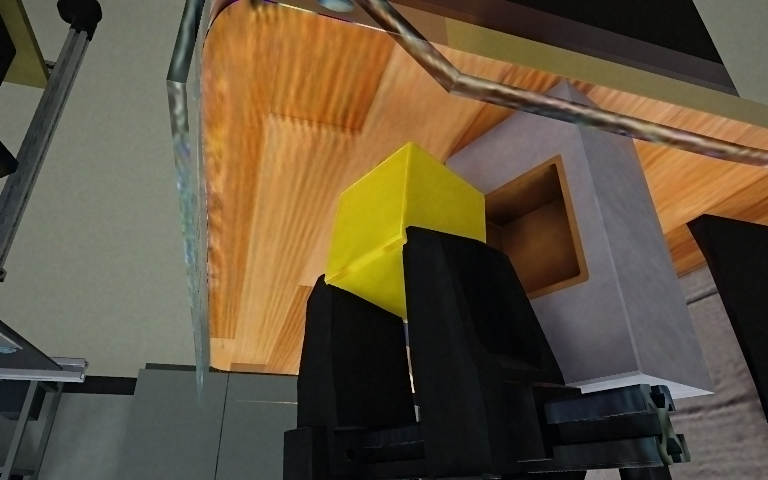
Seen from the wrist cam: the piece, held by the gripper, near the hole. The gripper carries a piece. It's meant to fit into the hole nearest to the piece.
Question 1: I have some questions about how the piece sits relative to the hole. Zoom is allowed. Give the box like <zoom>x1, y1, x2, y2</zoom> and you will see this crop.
<zoom>270, 40, 680, 450</zoom>
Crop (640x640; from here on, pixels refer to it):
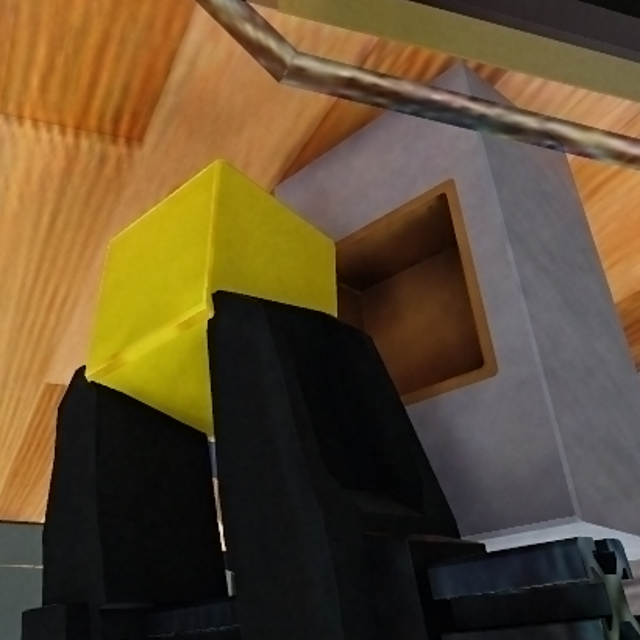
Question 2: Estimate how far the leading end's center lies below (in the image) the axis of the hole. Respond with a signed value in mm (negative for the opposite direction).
12.6
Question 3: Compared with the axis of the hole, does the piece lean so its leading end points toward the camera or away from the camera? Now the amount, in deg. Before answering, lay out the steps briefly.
If it were straight, the piece would be seen about 48° from end-on
It's seen about 53° from end-on
Its rear end leans 53 - 48 = 5° away from the camera, so its leading end points toward the camera
=> toward, 5°
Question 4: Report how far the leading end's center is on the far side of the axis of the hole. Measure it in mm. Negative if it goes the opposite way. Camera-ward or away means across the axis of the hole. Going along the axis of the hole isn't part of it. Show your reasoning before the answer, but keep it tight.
Leading end at (273, 343), hole at (382, 310)
Gap along the axis ≈ 15.3 mm
Pushed straight in, it lands at (331, 364)
Its miss has a component of 26.0 px away from the camera
Scale that way ≈ 4.13 px/mm
Offset = 26.0 / 4.13 = 6.3 mm
=> 6.3
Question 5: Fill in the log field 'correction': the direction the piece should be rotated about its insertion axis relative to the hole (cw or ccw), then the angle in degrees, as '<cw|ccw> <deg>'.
cw 2
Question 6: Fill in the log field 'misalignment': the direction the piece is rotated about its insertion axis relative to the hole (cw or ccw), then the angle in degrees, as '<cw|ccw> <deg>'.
ccw 2
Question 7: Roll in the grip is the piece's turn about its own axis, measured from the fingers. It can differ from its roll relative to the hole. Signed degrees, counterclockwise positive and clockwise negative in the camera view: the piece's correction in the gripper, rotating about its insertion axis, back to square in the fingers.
-2°
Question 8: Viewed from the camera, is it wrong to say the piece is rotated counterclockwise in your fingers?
No
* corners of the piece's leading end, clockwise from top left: (221, 307), (336, 240), (342, 390), (211, 444)
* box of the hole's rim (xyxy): [305, 190, 485, 424]
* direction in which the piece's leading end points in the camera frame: [0.76, 0.43, 0.49]
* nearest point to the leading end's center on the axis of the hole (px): (325, 284)
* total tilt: 9°
